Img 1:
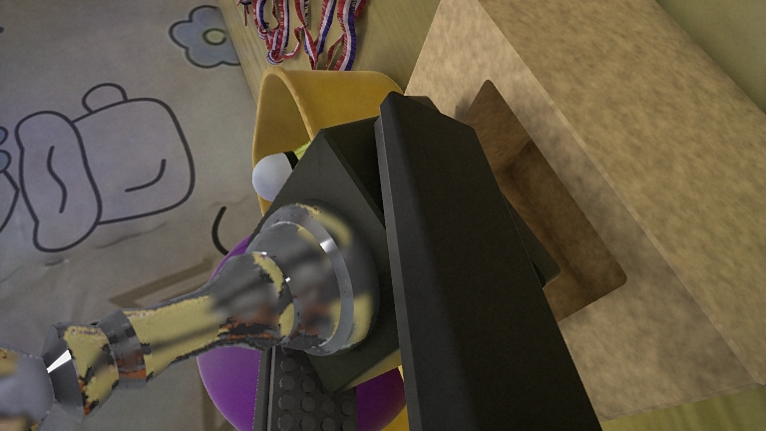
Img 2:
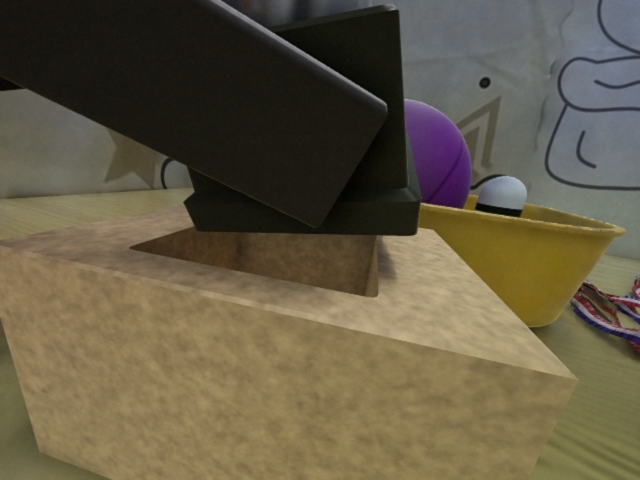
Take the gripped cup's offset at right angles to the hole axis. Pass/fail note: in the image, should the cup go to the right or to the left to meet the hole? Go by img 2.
To the left
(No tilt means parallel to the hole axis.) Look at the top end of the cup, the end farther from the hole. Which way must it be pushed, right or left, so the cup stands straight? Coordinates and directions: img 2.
Right
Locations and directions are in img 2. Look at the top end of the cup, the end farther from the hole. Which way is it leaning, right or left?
Left
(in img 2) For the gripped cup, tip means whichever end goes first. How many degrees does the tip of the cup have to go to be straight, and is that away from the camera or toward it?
18°, toward the camera
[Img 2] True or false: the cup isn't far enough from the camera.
False
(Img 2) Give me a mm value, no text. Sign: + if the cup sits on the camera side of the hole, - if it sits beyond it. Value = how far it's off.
-6.3
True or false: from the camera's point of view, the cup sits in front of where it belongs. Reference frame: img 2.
False
